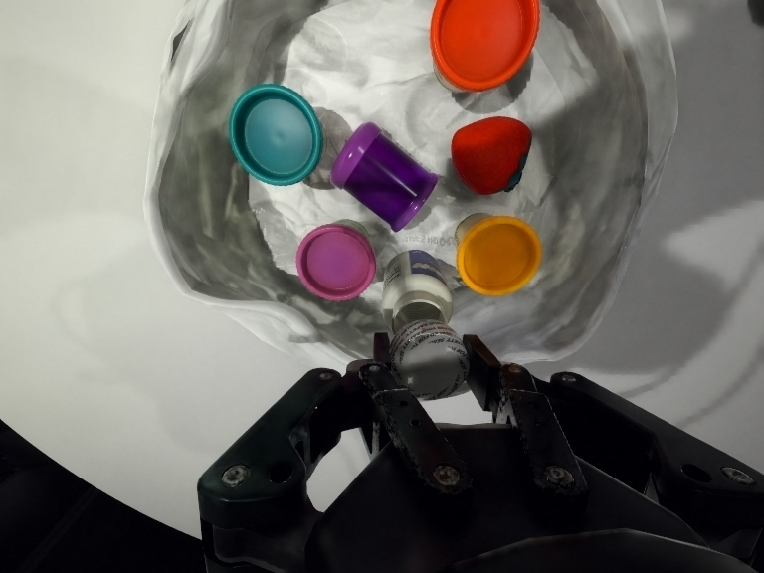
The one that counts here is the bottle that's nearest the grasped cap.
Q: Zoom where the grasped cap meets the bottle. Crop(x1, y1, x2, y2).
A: crop(360, 300, 500, 440)
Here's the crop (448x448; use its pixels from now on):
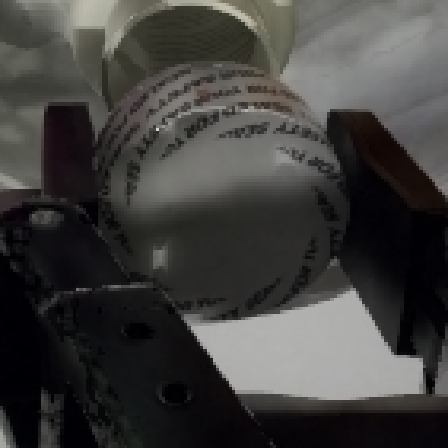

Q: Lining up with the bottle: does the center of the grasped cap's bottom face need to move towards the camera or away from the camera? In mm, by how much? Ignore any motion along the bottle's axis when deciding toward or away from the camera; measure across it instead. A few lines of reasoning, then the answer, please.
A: Leading end at (204, 157), bottle at (189, 80)
Gap along the axis ≈ 17.4 mm
Pushed straight on, it lands at (196, 102)
Its miss has a component of 22.9 px away from the camera
Scale that way ≈ 4.74 px/mm
Offset = 22.9 / 4.74 = 4.8 mm
Answer: 4.8 mm towards

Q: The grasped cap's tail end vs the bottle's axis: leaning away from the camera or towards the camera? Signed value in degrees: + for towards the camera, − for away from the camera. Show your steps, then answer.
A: Leading end at (204, 157)
10 mm back along its center line: (214, 192)
If it were straight, that would be at (209, 193)
The difference has a component of 0.3 px towards the camera
At about 5.21 px/mm, that's 0.3 / 5.21 = 0.1 mm
Its tail end leans asin(0.1 / 10) = 1° that way, so its leading end points away from the camera
Answer: 1

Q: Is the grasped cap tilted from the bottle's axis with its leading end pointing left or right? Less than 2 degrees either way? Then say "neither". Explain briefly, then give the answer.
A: Leading end at (204, 157)
10 mm back along its center line: (214, 192)
If it were straight, that would be at (209, 193)
The difference has a component of 4.5 px right
At about 6.28 px/mm, that's 4.5 / 6.28 = 0.7 mm
Its tail end leans asin(0.7 / 10) = 4° that way, so its leading end points left
Answer: left
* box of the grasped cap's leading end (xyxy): [95, 59, 313, 247]
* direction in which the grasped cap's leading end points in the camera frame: [-0.03, -0.37, 0.93]
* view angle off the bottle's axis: 30 degrees
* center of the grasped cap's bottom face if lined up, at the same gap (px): (197, 133)
